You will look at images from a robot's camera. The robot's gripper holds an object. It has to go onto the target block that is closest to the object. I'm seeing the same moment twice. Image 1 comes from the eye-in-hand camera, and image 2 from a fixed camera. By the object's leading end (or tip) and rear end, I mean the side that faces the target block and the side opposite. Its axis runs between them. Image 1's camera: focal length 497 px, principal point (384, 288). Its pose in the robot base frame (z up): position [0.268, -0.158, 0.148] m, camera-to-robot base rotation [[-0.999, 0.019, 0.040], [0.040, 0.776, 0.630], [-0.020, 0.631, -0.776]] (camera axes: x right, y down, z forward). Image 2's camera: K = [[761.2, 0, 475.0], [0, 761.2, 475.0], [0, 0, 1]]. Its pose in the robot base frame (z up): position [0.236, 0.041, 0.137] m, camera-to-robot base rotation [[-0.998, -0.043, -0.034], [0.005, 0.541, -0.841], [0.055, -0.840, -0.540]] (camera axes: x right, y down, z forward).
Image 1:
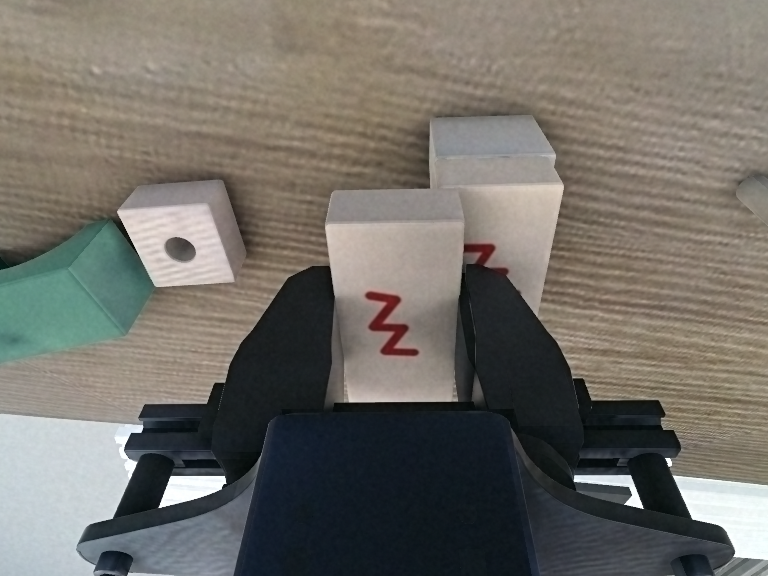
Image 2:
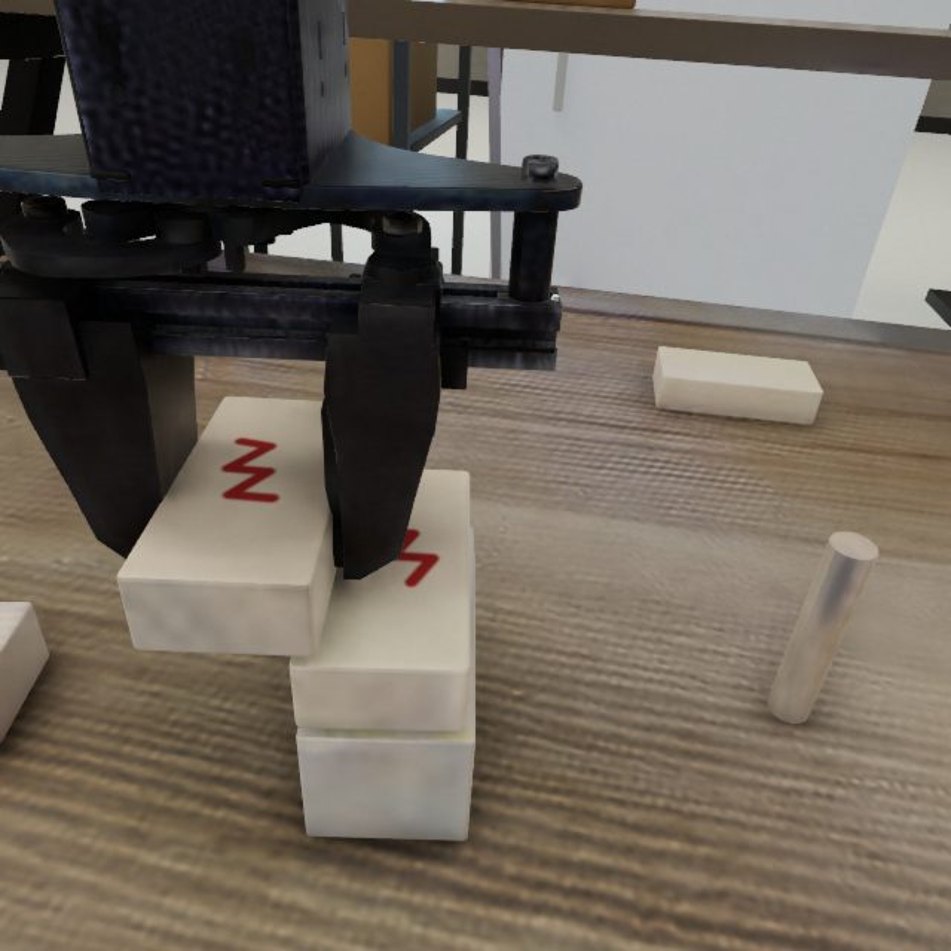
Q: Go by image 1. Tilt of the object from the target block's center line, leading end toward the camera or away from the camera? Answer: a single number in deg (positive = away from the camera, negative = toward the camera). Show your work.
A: If it were straight, the object would be seen about 39° from end-on
It's seen about 39° from end-on
Its rear end leans 39 - 39 = 0°
=> 0
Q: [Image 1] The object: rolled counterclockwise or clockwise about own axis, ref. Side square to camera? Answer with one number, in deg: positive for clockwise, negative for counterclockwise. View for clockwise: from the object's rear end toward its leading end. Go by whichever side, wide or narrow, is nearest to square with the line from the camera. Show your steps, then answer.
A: Across its leading end, its midline runs from (342, 291) to (452, 289)
Square to the camera, that would run from (342, 290) to (452, 289)
So it's rolled about 1° counterclockwise
=> -1
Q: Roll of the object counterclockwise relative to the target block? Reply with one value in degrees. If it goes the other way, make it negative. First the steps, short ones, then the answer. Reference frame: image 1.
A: Across its leading end, its midline runs from (342, 291) to (452, 289)
Matched to the target block, that would run from (342, 291) to (452, 288)
So it's rolled about 0°
=> 0
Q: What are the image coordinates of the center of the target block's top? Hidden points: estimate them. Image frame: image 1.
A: (489, 288)
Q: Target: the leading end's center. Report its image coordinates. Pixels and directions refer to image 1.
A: (397, 290)
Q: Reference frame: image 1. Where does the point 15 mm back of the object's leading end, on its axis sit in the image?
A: (397, 328)
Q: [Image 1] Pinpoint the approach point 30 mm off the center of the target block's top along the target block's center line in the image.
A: (509, 375)
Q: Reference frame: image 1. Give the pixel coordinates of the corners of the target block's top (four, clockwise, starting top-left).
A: (437, 186), (568, 182), (529, 365), (431, 366)
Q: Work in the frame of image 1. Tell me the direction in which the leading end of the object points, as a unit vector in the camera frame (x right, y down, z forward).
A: [0.02, -0.62, 0.78]
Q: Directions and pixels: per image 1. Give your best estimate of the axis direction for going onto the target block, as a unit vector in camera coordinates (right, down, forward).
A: [0.02, -0.63, 0.78]
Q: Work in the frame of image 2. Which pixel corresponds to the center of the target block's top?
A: (395, 550)
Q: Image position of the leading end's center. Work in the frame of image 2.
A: (267, 540)
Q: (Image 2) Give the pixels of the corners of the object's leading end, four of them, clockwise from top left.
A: (232, 456), (362, 462), (316, 659), (129, 652)
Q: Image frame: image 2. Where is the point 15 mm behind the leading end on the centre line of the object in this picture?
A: (259, 473)
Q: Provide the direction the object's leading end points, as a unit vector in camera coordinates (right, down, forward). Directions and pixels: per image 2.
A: [-0.06, 0.84, 0.53]
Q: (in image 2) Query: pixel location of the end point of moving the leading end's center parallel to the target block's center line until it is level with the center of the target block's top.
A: (267, 543)
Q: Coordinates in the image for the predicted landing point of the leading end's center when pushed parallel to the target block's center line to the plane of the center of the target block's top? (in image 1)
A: (397, 288)
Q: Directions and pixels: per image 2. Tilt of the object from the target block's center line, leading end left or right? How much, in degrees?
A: 0°
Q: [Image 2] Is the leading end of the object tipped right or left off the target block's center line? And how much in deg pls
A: 0°
